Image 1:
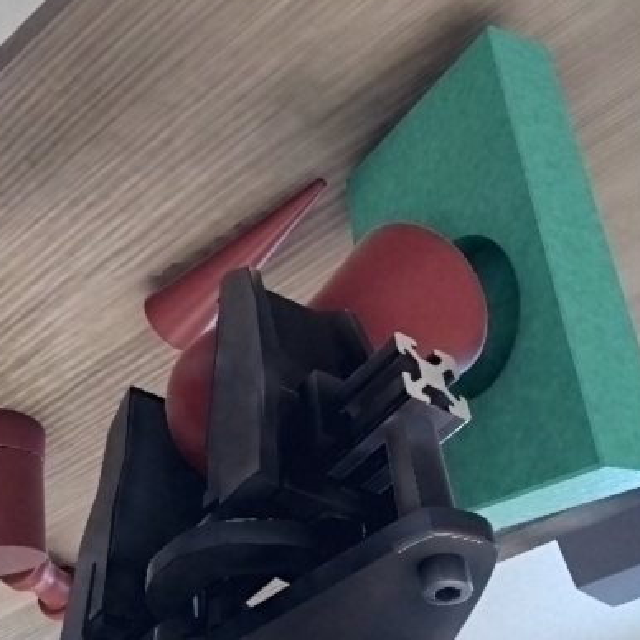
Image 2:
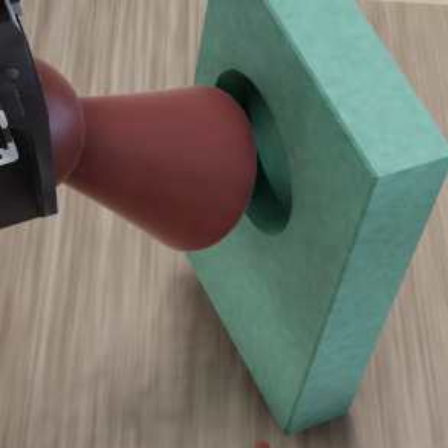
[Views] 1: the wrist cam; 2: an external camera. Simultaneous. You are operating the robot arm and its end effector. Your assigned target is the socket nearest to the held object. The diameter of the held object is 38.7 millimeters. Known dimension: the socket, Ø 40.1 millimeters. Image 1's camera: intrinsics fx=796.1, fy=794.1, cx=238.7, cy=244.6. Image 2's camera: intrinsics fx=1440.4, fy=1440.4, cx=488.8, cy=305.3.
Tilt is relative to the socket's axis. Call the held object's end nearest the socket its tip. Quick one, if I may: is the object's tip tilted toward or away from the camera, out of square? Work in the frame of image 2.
Away
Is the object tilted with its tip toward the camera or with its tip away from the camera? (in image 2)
It's tilted 26.4° with its tip away from the camera.
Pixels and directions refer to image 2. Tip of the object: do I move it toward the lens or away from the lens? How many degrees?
Toward the lens, 26.4°
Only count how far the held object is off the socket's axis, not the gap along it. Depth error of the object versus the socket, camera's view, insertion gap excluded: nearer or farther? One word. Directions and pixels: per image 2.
farther
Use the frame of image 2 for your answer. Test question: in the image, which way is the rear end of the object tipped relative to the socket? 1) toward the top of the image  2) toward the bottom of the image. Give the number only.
1
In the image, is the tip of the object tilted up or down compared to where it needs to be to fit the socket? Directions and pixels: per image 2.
down
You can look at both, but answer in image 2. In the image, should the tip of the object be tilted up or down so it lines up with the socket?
up
